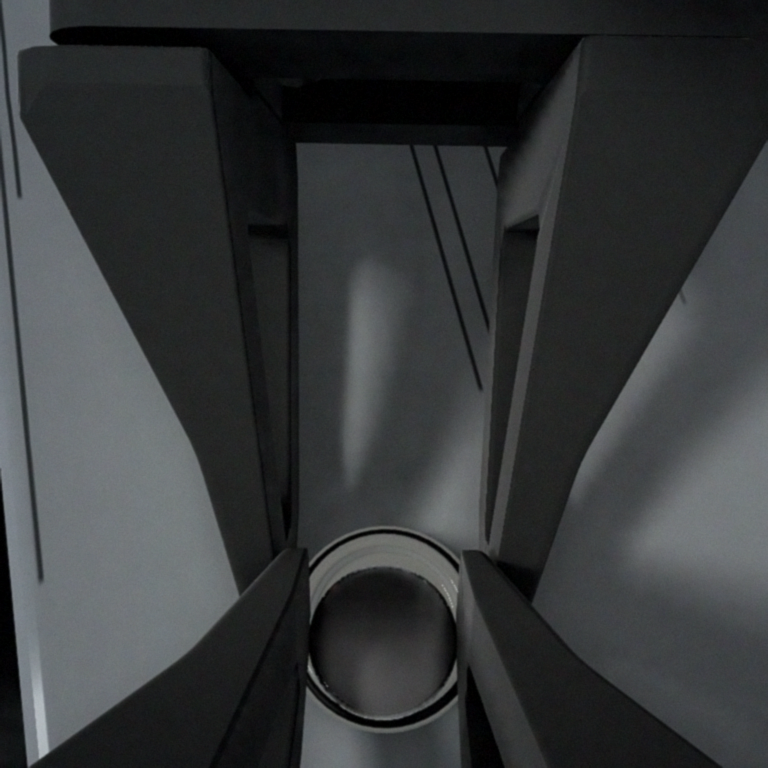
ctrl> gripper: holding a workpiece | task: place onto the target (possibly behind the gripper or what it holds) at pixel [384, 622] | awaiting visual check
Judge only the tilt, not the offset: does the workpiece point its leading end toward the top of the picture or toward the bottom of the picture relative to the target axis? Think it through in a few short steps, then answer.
Leading end at [383, 641]
10 mm back along its center line: [383, 630]
If it were straight, that would be at [382, 638]
The difference has a component of 7.5 px toward the top of the picture
At about 8.29 px/mm, that's 7.5 / 8.29 = 0.9 mm
Its back end leans asin(0.9 / 10) = 5° that way, so its leading end points toward the bottom of the picture
=> Down
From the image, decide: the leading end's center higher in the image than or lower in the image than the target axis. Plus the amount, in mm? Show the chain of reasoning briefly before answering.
Leading end at [383, 641], target at [384, 622]
Gap along the axis ≈ 3.3 mm
Pushed straight on, it lands at [383, 643]
Its miss has a component of 20.6 px toward the bottom of the picture
Scale that way ≈ 7.4 px/mm
Offset = 20.6 / 7.4 = 2.8 mm
=> Lower, 2.8 mm
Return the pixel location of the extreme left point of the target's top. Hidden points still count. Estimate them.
[294, 622]
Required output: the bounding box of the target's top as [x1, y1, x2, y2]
[296, 533, 474, 717]
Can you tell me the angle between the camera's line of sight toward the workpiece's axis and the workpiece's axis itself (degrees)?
8°
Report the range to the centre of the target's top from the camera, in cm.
12.6 cm
